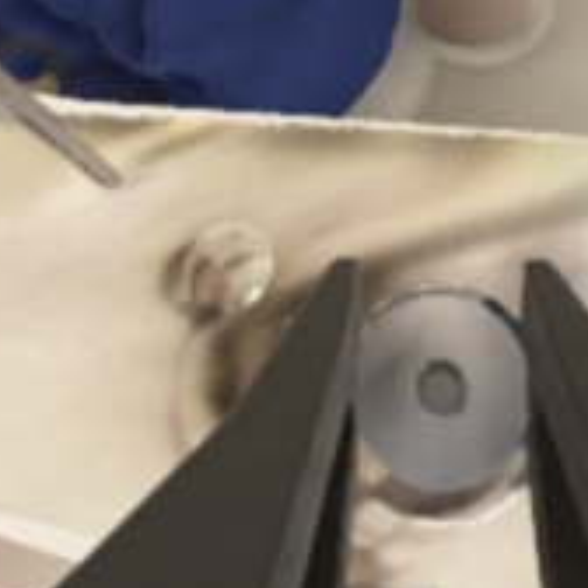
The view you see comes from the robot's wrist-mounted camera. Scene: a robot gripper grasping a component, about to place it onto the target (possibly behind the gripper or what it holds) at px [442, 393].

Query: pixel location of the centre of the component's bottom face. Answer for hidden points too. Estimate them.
(439, 378)

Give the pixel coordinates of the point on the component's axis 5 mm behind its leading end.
(440, 384)

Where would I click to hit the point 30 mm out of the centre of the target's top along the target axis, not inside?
(441, 377)

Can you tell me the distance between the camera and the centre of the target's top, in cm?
15.2 cm

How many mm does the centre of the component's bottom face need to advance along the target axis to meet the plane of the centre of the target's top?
Hard to tell from nearly end-on: about 30 to 46 mm. A look from the side would settle it.

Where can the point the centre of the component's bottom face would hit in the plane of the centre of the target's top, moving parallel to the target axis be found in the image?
(440, 394)

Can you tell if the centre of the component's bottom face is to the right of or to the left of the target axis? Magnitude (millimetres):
0 mm

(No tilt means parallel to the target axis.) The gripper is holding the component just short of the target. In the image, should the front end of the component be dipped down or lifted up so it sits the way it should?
down

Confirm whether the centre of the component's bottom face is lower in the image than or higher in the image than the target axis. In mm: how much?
0 mm

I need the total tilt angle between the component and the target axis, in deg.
11°
